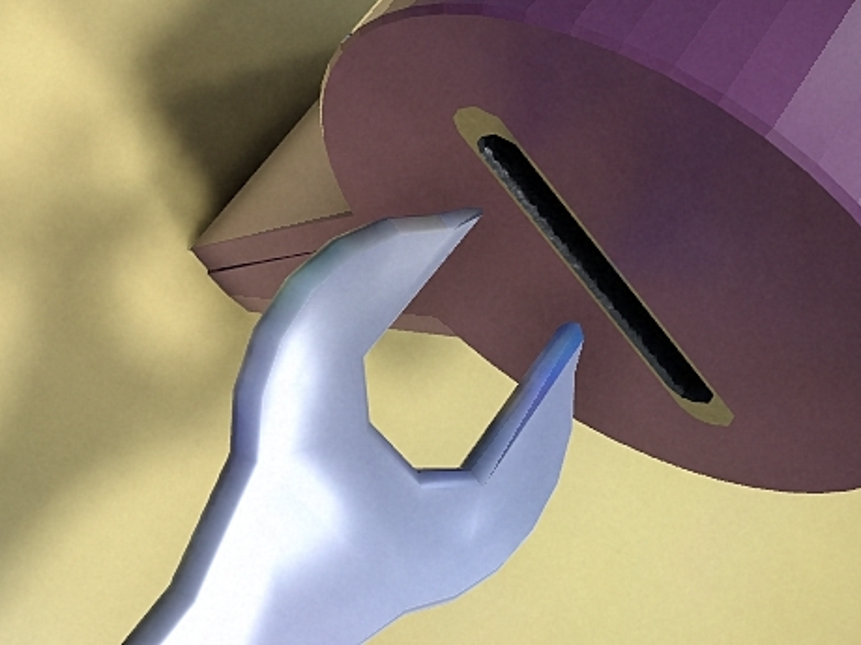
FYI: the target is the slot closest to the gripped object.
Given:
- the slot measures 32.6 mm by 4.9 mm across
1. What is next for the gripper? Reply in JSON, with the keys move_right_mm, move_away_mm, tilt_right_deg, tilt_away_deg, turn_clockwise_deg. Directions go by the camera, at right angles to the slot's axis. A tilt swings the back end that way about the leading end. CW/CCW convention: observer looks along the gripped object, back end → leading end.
{"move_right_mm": 5.1, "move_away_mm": 0.9, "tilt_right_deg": 3, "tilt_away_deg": -5, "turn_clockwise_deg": -3}
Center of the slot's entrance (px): (598, 275)
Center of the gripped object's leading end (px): (529, 266)
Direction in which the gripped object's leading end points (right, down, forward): [0.63, -0.71, 0.33]
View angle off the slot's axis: 61°
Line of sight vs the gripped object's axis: 68°
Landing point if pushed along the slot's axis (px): (550, 236)
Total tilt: 6°
